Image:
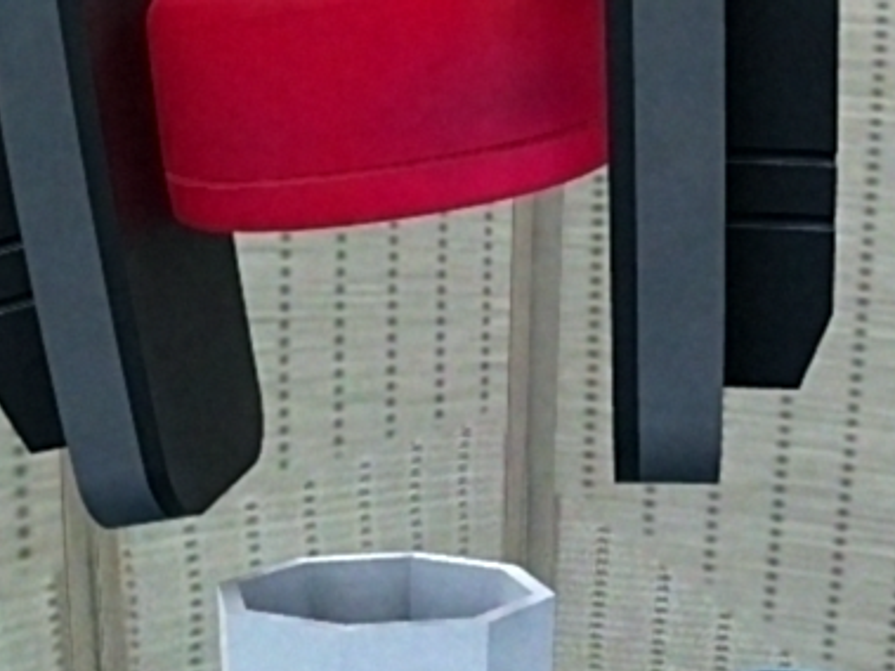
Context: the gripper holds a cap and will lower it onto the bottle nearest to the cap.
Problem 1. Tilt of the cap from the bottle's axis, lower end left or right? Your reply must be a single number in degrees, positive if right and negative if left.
9
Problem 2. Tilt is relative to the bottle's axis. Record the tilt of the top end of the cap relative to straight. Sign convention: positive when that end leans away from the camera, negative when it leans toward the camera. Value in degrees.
-19°
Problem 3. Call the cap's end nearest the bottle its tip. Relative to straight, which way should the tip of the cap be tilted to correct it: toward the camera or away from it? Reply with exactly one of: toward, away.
toward
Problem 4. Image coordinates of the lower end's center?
(395, 167)
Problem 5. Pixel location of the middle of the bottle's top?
(381, 586)
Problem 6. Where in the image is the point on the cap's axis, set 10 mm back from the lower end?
(377, 30)
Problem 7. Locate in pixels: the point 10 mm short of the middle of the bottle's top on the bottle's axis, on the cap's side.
(382, 451)
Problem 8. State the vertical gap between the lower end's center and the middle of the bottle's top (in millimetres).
30 mm
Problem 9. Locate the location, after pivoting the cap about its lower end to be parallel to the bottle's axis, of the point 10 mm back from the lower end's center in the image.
(401, 31)
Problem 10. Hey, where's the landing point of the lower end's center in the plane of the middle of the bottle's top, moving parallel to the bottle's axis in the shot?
(387, 587)
